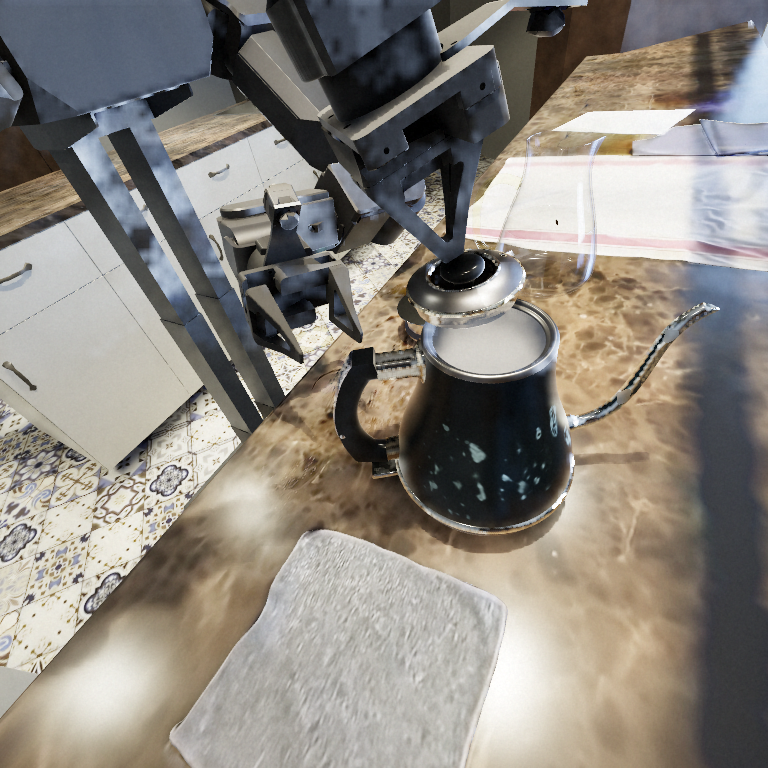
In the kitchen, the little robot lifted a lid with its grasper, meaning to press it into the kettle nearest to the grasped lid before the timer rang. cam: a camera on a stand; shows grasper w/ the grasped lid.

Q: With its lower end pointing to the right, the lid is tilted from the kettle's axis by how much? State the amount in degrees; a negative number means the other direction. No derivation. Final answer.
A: 5.8
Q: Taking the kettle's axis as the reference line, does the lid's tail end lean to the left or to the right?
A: left
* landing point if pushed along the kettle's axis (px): (465, 312)
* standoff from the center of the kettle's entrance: 0.0129 m
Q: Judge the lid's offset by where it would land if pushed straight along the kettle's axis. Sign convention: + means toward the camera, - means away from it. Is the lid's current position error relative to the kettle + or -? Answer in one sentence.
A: The error is -.
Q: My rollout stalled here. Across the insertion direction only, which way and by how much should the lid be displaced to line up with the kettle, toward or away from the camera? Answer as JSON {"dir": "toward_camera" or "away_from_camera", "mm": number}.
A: {"dir": "toward_camera", "mm": 21.2}
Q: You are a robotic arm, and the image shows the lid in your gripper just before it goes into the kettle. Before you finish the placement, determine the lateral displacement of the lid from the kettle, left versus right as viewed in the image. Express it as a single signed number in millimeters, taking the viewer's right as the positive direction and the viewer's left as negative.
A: -15.8 mm
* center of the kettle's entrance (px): (487, 331)
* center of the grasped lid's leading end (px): (465, 297)
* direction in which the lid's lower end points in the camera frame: [0.24, 0.68, 0.69]
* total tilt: 5.9 degrees
